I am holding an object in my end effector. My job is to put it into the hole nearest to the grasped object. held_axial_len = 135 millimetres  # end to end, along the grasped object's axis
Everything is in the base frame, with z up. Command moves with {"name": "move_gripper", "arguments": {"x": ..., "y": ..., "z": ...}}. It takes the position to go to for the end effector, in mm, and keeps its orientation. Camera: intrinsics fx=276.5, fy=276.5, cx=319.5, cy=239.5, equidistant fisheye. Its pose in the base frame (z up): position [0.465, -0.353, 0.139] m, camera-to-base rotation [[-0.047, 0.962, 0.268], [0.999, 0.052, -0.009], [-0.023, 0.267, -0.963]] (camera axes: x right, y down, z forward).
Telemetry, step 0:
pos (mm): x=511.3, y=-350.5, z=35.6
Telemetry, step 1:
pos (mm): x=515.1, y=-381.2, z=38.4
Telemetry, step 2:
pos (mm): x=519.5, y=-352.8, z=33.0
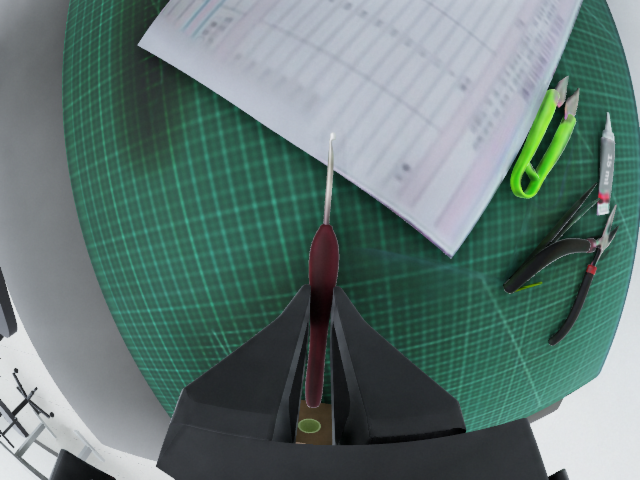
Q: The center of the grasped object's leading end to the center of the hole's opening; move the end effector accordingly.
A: {"name": "move_gripper", "arguments": {"x": 548.8, "y": -354.4, "z": 26.1}}
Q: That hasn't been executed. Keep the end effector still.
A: {"name": "move_gripper", "arguments": {"x": 519.5, "y": -352.8, "z": 33.0}}
